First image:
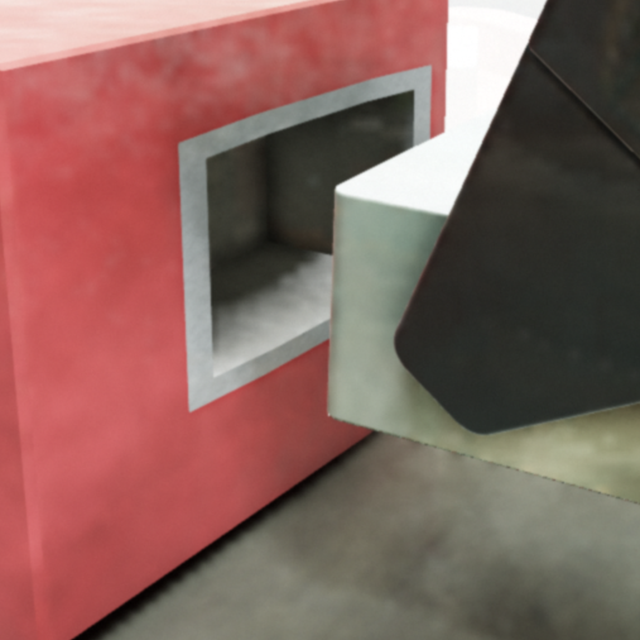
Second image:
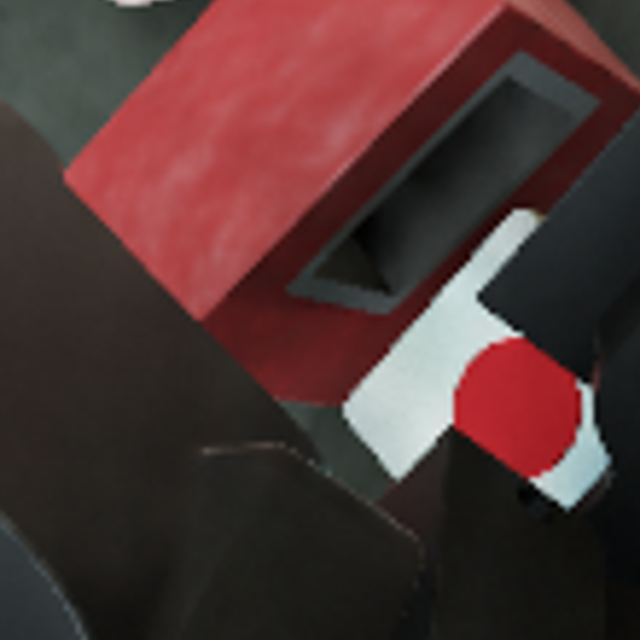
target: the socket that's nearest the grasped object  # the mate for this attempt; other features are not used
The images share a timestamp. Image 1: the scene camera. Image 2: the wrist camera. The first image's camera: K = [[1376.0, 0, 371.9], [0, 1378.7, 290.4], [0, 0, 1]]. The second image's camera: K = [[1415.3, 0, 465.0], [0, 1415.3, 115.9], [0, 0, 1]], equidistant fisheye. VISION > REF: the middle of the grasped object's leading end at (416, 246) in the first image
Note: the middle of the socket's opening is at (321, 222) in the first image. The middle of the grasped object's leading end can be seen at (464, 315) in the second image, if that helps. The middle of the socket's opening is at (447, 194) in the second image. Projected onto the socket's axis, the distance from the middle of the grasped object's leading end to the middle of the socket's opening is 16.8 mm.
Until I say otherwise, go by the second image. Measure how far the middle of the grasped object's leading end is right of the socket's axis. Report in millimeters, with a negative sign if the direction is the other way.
-8.5

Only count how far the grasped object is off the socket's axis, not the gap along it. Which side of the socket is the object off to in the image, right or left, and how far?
Left, 8.5 mm

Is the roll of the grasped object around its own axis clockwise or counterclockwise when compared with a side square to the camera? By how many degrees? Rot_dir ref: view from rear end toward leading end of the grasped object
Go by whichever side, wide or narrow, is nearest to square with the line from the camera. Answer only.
counterclockwise, 16.5°

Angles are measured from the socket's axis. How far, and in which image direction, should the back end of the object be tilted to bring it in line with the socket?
5.2° to the left

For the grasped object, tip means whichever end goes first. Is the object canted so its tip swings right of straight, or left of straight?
Left
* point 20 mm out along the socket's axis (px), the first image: (481, 253)
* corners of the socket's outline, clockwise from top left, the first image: (205, 154), (414, 86), (410, 274), (213, 381)
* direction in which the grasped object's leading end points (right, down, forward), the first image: [-0.89, -0.20, 0.41]
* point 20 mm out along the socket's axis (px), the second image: (525, 295)
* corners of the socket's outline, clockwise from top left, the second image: (505, 74), (578, 117), (397, 297), (308, 274)
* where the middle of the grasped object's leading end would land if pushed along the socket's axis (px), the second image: (400, 229)
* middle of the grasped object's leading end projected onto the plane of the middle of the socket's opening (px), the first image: (278, 219)

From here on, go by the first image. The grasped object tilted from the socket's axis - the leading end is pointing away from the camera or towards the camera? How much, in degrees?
towards, 5.3°
